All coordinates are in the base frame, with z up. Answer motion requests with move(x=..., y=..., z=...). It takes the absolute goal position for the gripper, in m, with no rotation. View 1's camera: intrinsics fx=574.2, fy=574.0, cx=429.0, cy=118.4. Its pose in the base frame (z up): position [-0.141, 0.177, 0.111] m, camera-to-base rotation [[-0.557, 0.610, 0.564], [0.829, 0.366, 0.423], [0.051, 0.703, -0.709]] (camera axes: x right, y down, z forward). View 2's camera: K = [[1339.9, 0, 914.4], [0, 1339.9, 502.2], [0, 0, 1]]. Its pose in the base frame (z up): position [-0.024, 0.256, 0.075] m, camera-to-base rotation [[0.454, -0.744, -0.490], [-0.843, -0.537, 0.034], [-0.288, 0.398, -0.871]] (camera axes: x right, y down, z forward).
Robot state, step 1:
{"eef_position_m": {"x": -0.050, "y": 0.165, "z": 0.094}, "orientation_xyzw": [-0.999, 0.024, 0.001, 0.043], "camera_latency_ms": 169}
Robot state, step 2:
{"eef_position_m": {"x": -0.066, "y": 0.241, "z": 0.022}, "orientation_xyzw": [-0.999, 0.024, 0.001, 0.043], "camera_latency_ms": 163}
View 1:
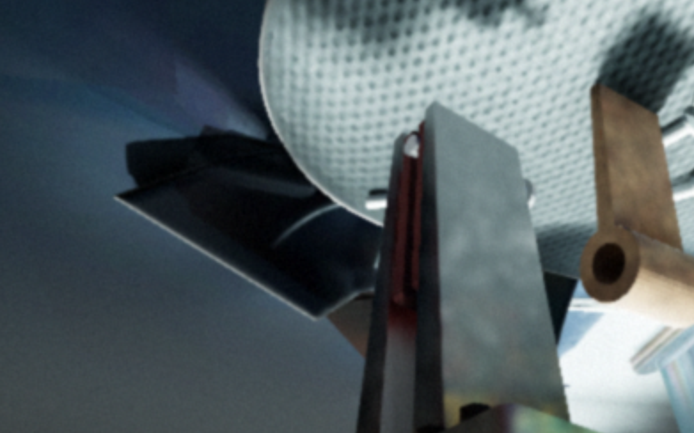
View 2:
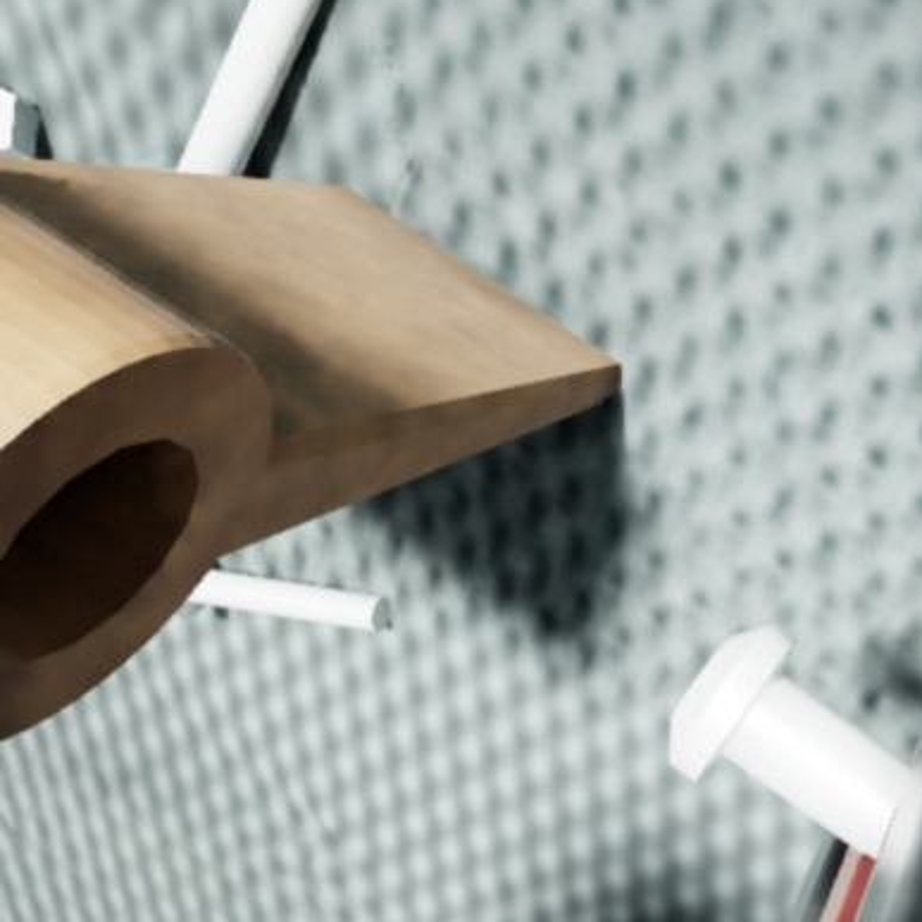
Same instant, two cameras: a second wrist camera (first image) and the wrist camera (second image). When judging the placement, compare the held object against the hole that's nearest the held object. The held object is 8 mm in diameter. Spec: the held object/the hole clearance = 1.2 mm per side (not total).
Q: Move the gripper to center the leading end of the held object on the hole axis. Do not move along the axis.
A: move(x=-0.067, y=0.241, z=0.034)

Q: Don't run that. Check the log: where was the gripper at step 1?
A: {"x": -0.050, "y": 0.165, "z": 0.094}

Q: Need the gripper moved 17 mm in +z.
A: move(x=-0.066, y=0.241, z=0.039)
